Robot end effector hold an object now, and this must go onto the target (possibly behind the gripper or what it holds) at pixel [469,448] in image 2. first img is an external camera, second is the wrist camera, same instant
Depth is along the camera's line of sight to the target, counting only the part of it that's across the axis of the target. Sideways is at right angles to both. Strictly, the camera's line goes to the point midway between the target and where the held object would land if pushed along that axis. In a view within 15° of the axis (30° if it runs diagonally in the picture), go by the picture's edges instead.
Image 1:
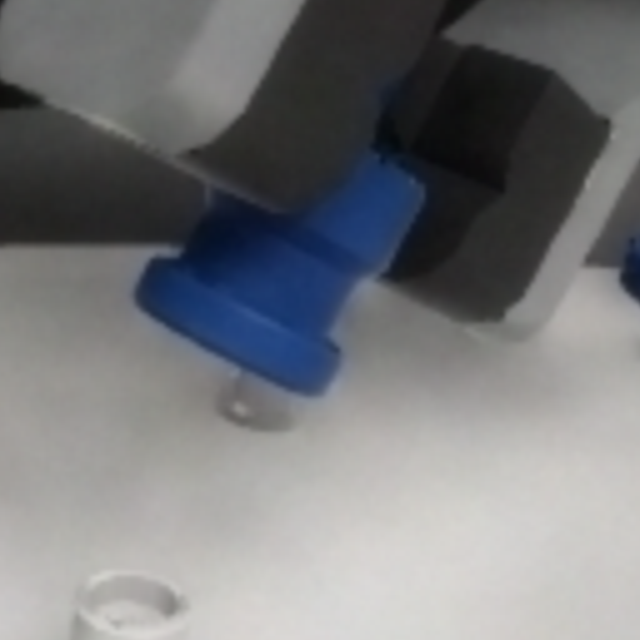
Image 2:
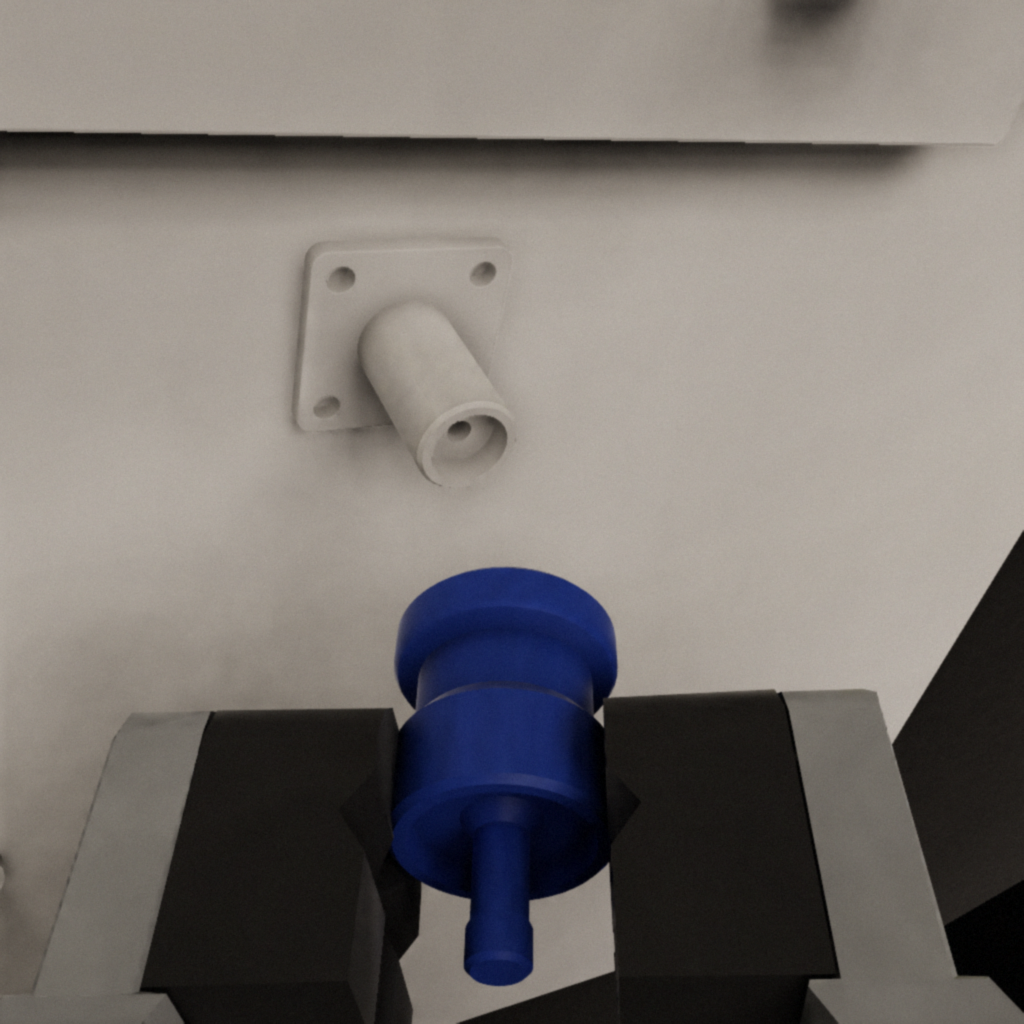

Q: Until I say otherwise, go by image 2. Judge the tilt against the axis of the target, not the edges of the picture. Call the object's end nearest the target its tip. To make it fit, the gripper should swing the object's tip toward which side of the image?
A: Left

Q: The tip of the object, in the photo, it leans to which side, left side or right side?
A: right

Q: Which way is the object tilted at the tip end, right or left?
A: Right

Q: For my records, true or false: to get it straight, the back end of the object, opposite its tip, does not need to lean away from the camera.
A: False

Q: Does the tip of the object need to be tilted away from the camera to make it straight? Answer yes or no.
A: no

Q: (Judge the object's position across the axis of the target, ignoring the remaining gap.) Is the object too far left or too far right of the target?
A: left
